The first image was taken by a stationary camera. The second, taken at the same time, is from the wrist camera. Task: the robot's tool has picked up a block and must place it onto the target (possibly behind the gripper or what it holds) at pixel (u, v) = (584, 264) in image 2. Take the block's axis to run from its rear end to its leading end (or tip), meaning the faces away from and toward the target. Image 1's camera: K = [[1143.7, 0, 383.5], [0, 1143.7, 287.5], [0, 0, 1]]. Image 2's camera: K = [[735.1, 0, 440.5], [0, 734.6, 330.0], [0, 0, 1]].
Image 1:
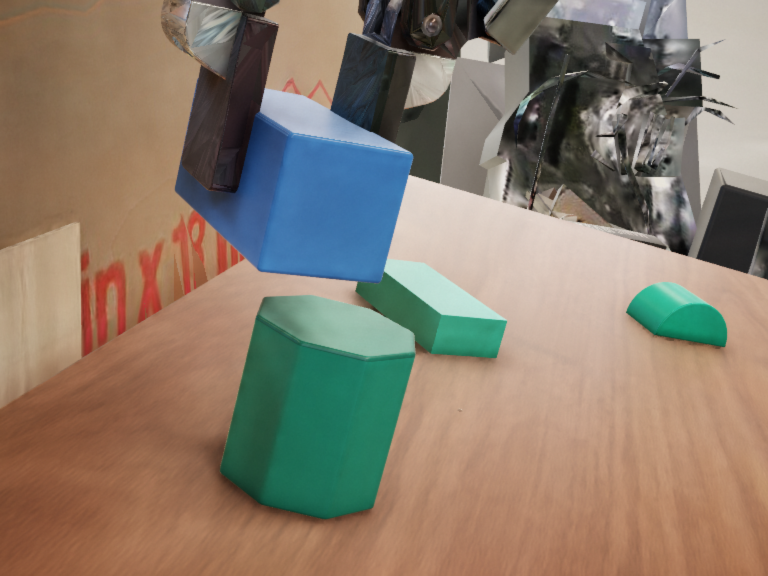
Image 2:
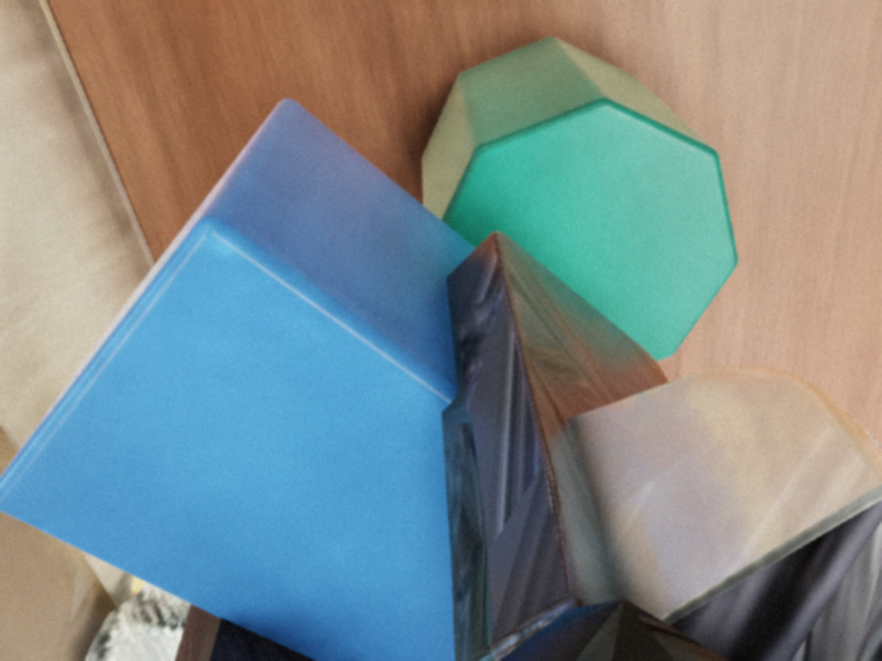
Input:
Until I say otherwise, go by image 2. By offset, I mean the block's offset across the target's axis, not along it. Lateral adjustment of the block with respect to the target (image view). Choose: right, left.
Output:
Right
